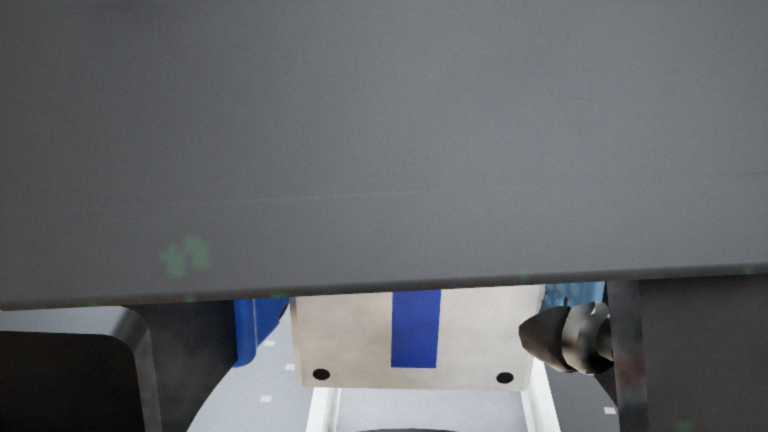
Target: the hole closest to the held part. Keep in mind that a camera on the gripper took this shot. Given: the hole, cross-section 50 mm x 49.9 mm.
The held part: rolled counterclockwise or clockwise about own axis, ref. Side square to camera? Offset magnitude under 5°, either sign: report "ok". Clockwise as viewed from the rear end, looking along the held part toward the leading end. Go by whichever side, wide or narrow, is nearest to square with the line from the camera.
ok

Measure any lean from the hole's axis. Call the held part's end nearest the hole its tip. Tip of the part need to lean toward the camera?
Yes

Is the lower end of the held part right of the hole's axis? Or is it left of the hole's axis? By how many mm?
Left, 5.6 mm

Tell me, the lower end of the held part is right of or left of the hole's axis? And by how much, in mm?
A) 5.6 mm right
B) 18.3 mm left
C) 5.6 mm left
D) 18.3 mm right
C

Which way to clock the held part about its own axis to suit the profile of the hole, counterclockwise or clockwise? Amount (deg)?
Clockwise, 1°

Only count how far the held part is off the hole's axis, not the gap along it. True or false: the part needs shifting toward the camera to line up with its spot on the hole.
False
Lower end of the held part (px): (411, 311)
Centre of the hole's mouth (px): (432, 378)
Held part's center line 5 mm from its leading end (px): (412, 295)
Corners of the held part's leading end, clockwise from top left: (314, 241), (507, 244), (529, 396), (295, 391)
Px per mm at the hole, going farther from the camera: 2.3
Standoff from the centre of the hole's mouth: 25.3 mm
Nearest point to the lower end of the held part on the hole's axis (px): (436, 289)
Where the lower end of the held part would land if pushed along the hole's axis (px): (408, 404)
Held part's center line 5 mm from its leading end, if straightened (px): (412, 291)
